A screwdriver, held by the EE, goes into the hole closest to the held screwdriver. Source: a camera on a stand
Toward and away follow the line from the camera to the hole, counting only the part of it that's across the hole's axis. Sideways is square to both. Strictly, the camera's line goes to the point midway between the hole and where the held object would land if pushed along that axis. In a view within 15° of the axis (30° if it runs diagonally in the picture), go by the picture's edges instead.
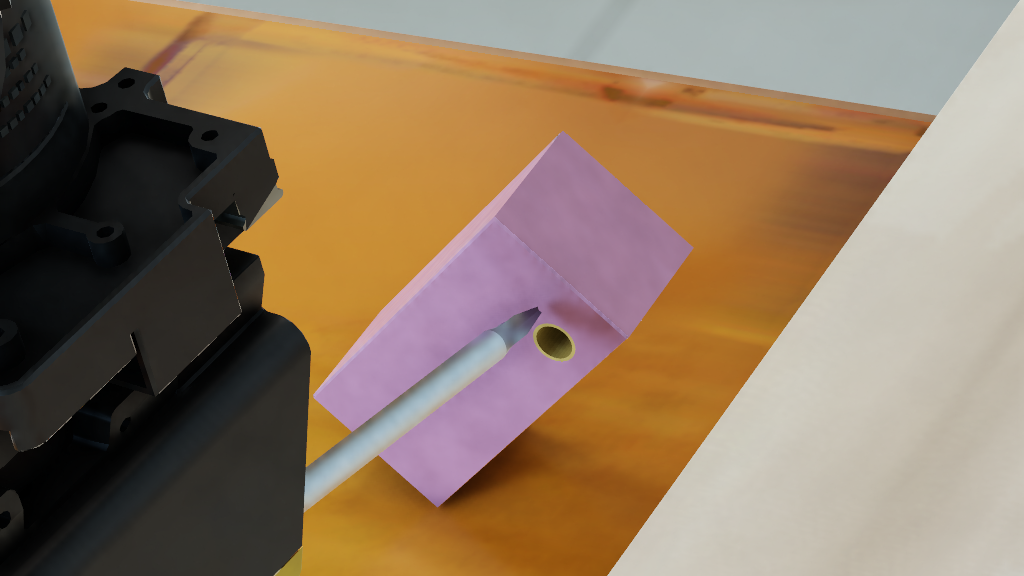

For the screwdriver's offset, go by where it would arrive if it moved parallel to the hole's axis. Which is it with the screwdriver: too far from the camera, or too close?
Too close to the camera, 6 mm.
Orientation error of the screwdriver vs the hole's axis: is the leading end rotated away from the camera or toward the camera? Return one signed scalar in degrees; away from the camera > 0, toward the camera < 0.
1
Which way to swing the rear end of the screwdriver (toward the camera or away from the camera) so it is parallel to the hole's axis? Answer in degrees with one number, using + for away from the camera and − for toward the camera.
1
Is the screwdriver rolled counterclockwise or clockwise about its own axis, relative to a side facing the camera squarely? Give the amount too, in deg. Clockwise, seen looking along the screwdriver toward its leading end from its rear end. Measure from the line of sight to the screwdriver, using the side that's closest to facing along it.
clockwise, 4 degrees
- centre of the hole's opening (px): (554, 342)
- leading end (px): (537, 310)
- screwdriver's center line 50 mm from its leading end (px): (360, 446)
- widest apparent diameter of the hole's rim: 40 px
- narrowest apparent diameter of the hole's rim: 27 px
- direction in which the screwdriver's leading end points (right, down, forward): [0.58, -0.44, 0.68]
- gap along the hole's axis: 2 mm
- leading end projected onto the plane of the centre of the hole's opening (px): (543, 303)
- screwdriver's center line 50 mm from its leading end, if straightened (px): (402, 489)
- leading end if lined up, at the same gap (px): (548, 349)
